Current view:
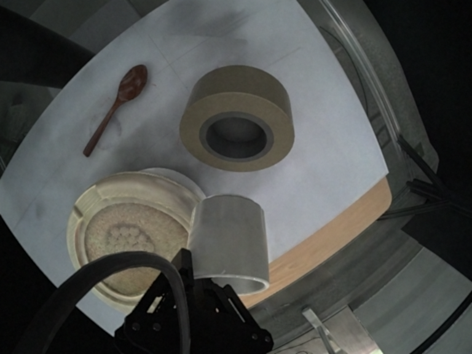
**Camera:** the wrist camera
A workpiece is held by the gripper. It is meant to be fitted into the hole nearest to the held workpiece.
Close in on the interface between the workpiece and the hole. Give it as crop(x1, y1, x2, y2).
crop(120, 80, 360, 320)
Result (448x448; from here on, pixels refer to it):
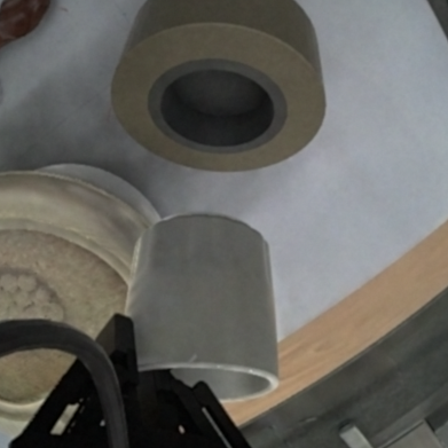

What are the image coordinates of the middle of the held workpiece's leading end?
(203, 246)

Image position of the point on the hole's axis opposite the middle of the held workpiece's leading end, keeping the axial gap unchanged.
(203, 245)

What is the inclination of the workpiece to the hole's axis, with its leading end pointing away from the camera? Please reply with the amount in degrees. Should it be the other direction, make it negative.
9

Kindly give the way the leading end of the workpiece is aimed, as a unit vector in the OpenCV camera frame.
[0.02, -0.75, 0.66]

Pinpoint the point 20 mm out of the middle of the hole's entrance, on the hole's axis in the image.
(214, 139)

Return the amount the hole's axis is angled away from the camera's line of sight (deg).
48 deg

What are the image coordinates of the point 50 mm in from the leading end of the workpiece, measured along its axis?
(199, 348)

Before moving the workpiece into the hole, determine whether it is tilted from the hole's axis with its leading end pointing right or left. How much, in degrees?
left, 3 deg

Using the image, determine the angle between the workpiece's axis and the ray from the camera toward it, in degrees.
58 deg

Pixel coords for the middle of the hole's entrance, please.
(216, 112)

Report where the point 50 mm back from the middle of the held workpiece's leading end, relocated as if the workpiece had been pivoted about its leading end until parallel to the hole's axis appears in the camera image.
(192, 351)

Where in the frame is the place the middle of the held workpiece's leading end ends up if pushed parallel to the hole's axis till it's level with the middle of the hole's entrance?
(216, 112)
